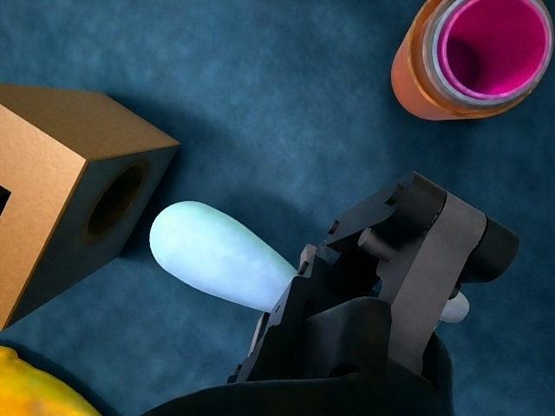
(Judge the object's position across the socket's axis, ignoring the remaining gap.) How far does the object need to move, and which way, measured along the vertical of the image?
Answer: 1.8 mm toward the bottom
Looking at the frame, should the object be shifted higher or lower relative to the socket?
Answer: Lower
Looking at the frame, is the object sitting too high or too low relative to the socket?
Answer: Too high
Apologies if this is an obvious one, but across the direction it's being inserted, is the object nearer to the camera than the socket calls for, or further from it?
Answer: nearer
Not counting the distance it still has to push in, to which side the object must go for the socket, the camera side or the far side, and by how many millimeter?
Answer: To the far side, 4.5 mm.
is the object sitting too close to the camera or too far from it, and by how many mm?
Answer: too close to the camera, 4.5 mm
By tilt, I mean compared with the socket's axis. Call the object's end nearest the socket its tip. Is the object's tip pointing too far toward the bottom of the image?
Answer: Yes
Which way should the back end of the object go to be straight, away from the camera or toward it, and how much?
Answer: Toward the camera, 6 degrees.
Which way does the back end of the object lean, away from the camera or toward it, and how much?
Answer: Away from the camera, 6 degrees.
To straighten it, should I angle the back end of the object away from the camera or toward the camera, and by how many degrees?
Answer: Toward the camera, 6 degrees
